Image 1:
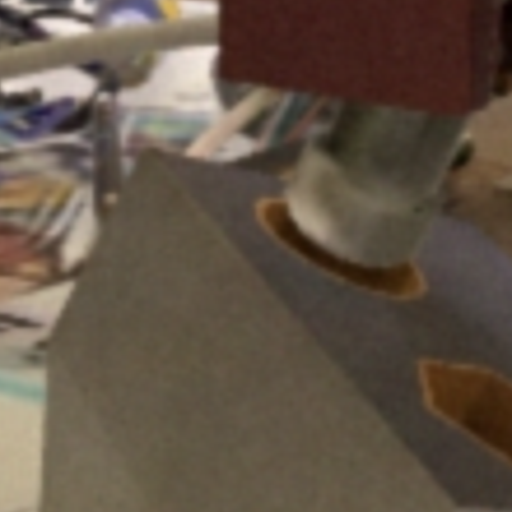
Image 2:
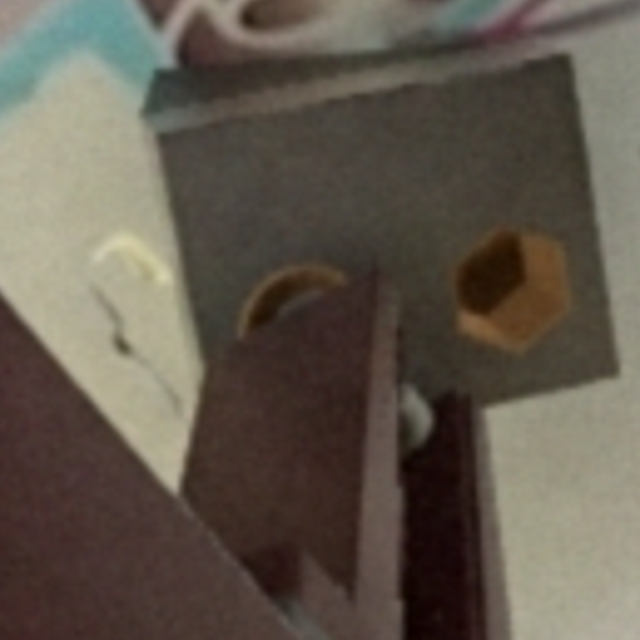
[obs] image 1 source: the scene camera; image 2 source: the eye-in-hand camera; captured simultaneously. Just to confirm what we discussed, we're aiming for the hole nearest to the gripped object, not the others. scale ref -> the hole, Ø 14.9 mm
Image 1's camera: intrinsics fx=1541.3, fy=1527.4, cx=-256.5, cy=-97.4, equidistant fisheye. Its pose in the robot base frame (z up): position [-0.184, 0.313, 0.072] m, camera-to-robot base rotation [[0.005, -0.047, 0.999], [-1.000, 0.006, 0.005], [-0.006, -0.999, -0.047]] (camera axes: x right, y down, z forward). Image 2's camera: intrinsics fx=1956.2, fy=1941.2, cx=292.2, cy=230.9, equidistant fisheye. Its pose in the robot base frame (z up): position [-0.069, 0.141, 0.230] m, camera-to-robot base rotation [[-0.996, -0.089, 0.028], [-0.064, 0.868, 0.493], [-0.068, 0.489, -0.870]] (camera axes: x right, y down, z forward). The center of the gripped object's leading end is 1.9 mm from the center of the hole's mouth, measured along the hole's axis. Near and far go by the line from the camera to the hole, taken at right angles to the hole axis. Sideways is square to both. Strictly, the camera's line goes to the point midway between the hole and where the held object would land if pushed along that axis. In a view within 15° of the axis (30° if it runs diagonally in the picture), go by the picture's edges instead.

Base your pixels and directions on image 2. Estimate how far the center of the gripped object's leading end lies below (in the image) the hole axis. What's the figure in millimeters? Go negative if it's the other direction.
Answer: 0.4
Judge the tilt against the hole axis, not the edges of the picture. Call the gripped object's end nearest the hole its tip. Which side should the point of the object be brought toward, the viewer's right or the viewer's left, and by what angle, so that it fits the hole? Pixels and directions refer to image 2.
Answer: The viewer's right, 9°
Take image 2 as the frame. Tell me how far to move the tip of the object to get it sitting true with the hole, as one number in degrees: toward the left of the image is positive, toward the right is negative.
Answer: -9°
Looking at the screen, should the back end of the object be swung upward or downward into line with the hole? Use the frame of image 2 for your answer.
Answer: upward
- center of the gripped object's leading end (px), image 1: (349, 228)
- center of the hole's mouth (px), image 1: (341, 246)
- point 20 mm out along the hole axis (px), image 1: (448, 35)
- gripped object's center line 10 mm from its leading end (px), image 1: (398, 129)
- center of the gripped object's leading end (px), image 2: (313, 339)
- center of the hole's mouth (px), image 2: (308, 332)
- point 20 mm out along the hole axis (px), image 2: (340, 373)
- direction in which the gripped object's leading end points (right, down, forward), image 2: [-0.31, -0.27, 0.91]
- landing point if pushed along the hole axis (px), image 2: (310, 336)
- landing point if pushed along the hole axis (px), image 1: (339, 247)
